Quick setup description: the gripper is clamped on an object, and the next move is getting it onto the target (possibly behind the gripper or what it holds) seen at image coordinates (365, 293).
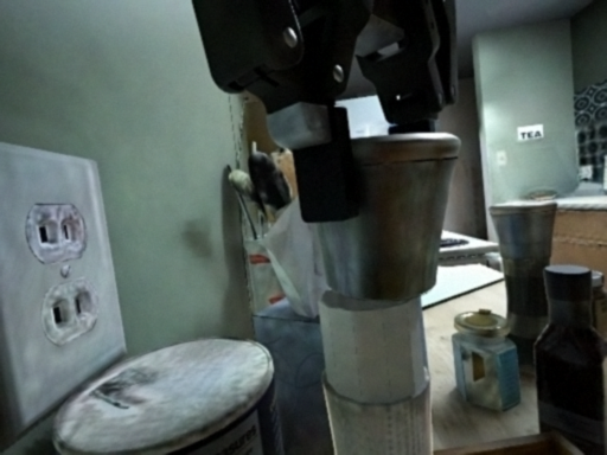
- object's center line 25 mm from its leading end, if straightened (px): [373, 225]
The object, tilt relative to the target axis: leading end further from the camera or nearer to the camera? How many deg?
6.3° further
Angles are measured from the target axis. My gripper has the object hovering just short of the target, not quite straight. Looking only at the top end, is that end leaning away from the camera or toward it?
Toward the camera.
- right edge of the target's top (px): [416, 290]
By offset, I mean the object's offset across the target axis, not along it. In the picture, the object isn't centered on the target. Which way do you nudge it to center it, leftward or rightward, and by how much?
Leftward, 6.3 mm
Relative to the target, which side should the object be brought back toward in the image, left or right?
Left
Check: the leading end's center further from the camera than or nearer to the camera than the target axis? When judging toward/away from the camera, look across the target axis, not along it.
further
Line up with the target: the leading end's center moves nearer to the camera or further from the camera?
nearer
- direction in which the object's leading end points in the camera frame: [0.07, 0.98, 0.19]
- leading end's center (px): [378, 279]
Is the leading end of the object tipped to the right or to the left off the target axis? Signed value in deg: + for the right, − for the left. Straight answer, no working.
-3.7
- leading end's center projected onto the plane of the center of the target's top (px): [379, 289]
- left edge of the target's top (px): [318, 296]
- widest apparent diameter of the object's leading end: 111 px
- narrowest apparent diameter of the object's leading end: 39 px
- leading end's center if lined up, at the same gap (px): [364, 283]
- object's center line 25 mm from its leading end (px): [377, 225]
